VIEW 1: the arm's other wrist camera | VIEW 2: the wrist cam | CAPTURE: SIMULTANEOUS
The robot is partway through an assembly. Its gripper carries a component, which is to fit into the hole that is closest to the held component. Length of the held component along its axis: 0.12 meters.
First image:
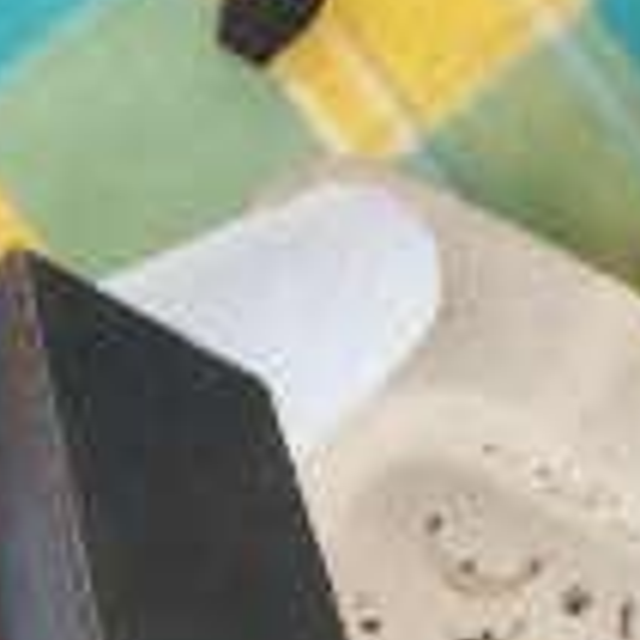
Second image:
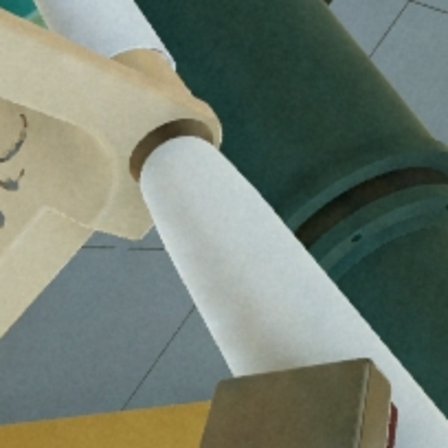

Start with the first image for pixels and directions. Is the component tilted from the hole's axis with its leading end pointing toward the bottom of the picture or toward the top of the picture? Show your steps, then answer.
Leading end at (353, 279)
20 mm back along its center line: (271, 329)
If it were straight, that would be at (354, 277)
The difference has a component of 52.1 px toward the bottom of the picture
At about 13.39 px/mm, that's 52.1 / 13.39 = 3.9 mm
Its back end leans asin(3.9 / 20) = 11° that way, so its leading end points toward the top of the picture
Answer: Up

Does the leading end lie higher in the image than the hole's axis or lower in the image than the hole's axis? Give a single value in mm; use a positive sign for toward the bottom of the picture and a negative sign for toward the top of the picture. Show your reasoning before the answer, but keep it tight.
Leading end at (353, 279), hole at (346, 277)
Gap along the axis ≈ 5.1 mm
Pushed straight in, it lands at (353, 279)
Its miss has a component of 1.9 px toward the bottom of the picture
Scale that way ≈ 11.81 px/mm
Offset = 1.9 / 11.81 = 0.2 mm
Answer: +0.2

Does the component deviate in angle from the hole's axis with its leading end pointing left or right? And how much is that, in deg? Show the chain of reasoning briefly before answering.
Leading end at (353, 279)
20 mm back along its center line: (271, 329)
If it were straight, that would be at (354, 277)
The difference has a component of 82.5 px left
At about 13.27 px/mm, that's 82.5 / 13.27 = 6.2 mm
Its back end leans asin(6.2 / 20) = 18° that way, so its leading end points right
Answer: Right, 18°
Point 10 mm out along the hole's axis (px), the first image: (346, 276)
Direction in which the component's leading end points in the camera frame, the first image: [0.28, -0.18, 0.94]
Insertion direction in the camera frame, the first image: [-0.04, 0.02, 1.00]
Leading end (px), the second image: (181, 175)
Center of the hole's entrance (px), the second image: (171, 153)
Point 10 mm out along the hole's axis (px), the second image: (195, 192)
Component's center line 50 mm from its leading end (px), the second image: (294, 342)
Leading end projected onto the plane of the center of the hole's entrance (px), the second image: (170, 156)

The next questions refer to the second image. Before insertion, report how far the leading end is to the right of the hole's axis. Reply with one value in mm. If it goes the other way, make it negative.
-0.5

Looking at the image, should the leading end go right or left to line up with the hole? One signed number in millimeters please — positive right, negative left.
+0.5

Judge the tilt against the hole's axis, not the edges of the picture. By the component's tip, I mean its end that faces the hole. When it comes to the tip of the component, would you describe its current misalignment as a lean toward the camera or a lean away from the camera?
Away

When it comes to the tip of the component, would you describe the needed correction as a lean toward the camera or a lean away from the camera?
Toward
